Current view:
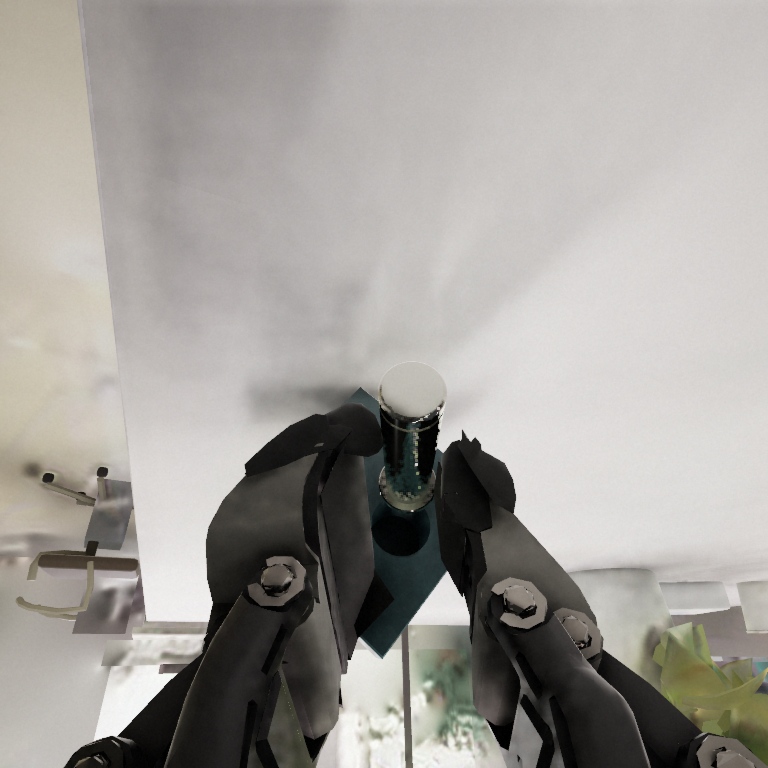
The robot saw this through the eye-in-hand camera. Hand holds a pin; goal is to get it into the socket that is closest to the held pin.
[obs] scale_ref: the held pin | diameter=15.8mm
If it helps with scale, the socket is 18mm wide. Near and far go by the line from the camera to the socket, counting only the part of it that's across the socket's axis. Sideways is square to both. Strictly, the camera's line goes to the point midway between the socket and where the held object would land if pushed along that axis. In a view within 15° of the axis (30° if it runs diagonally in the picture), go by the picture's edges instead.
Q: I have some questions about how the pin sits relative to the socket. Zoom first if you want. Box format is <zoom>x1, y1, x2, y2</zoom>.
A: <zoom>260, 360, 490, 590</zoom>
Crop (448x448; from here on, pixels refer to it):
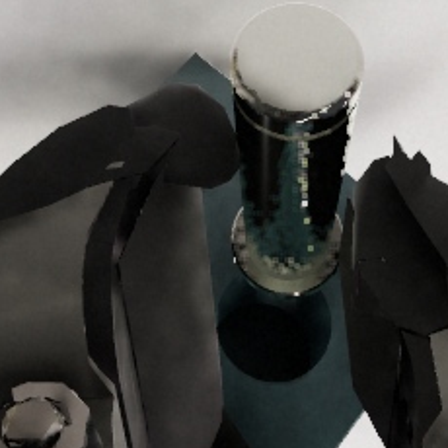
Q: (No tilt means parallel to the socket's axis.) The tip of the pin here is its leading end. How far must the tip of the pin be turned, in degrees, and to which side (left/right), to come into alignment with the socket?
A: 5 degrees, left
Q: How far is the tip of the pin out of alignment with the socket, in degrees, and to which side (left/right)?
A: 5 degrees, right
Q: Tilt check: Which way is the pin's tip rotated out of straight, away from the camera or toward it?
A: The tip is rotated 3° away from the camera.
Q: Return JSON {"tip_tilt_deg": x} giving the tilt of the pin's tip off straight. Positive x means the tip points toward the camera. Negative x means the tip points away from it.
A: {"tip_tilt_deg": -3}
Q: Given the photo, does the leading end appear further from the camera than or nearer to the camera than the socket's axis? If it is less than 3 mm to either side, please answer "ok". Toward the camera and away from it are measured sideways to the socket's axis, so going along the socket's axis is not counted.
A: further
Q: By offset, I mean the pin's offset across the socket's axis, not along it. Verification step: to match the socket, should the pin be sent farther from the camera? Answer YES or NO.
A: NO
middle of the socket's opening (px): (273,321)
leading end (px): (287,244)
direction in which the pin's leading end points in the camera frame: [0.03, 0.47, 0.88]
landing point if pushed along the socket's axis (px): (275,277)
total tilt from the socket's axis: 6 deg
